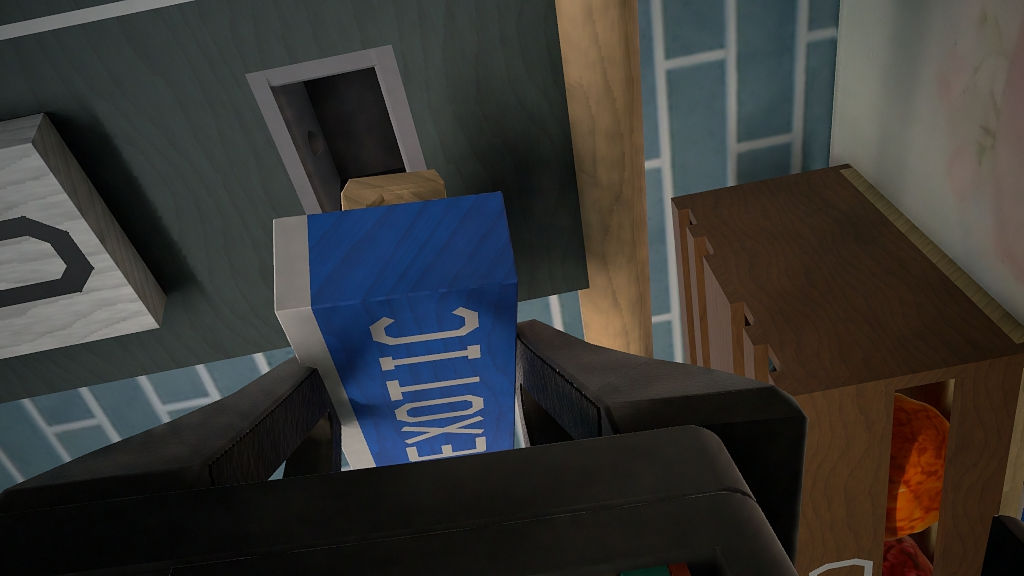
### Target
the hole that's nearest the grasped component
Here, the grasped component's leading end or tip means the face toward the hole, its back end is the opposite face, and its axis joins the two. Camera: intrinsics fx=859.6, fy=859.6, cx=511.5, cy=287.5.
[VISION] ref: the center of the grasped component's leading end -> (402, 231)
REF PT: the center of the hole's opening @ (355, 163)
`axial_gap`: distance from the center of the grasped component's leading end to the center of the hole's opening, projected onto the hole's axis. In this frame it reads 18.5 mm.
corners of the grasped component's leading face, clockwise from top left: (345, 176), (436, 166), (449, 275), (374, 285)
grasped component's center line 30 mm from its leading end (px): (417, 368)
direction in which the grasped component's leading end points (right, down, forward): [-0.15, -0.86, 0.49]
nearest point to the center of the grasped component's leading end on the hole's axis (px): (355, 222)
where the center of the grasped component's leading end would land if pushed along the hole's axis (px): (398, 172)

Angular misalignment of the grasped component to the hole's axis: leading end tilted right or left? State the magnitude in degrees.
left, 3°

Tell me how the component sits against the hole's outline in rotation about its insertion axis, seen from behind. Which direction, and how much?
Clockwise, 7 degrees

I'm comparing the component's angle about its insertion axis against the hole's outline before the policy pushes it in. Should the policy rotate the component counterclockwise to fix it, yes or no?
Yes.

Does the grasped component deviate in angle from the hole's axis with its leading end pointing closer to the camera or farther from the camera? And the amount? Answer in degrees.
closer, 13°

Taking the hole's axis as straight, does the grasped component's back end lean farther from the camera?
yes

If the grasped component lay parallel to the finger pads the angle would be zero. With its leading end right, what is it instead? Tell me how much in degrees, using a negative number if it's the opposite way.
0

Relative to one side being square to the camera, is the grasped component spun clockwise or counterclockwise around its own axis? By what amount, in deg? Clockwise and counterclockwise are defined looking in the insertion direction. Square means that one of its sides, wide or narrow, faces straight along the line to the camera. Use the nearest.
counterclockwise, 3°

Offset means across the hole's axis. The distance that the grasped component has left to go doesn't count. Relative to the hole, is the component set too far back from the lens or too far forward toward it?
Too far back from the lens, 2.7 mm.
